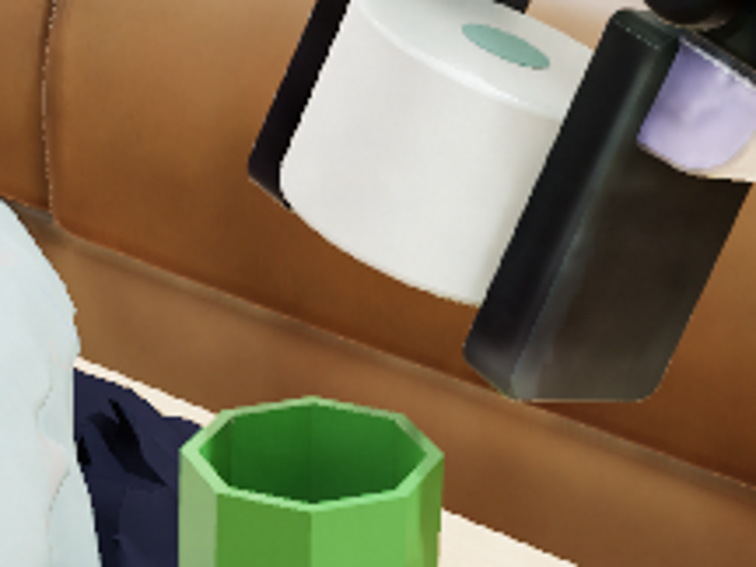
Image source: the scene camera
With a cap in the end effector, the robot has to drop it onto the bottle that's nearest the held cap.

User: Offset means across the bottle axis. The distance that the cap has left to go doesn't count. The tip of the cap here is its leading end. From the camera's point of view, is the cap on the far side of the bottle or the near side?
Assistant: The far side
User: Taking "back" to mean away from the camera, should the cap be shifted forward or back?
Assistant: forward
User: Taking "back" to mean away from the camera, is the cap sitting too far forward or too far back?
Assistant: too far back
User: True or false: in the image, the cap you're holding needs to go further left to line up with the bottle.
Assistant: True
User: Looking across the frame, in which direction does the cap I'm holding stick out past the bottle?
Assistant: To the right.
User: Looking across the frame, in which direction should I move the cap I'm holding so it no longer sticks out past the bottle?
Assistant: To the left.
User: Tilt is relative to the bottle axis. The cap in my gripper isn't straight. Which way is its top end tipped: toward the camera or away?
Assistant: Away from the camera.
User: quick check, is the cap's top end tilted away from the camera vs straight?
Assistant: yes
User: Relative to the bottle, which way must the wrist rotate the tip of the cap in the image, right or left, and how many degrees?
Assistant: Right, 20 degrees
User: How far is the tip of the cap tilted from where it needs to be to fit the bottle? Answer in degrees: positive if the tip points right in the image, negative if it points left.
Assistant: -20°
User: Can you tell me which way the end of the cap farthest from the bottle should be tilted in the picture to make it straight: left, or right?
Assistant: Left
